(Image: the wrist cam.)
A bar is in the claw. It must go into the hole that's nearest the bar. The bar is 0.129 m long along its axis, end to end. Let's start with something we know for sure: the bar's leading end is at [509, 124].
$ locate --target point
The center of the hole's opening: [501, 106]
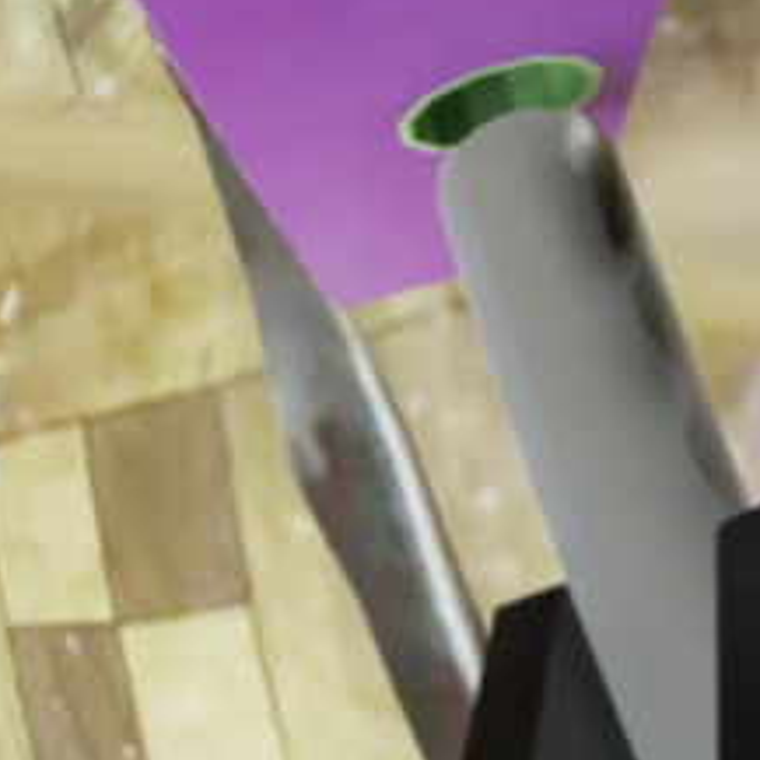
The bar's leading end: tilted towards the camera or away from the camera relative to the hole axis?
Away

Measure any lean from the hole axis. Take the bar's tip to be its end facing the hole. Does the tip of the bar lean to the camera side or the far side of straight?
It leans to the far side, by 3°.

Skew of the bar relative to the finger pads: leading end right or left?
Right

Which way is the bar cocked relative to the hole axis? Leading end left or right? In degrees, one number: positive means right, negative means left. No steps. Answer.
-1

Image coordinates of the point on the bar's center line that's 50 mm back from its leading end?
[670, 580]

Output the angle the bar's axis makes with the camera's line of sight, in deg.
68 degrees

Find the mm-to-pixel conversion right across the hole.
9.3

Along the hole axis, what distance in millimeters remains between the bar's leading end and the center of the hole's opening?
2 mm

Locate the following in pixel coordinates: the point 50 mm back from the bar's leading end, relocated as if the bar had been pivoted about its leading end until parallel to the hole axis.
[663, 581]

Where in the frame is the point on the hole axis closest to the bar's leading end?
[507, 126]

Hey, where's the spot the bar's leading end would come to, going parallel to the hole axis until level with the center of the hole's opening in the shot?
[503, 104]
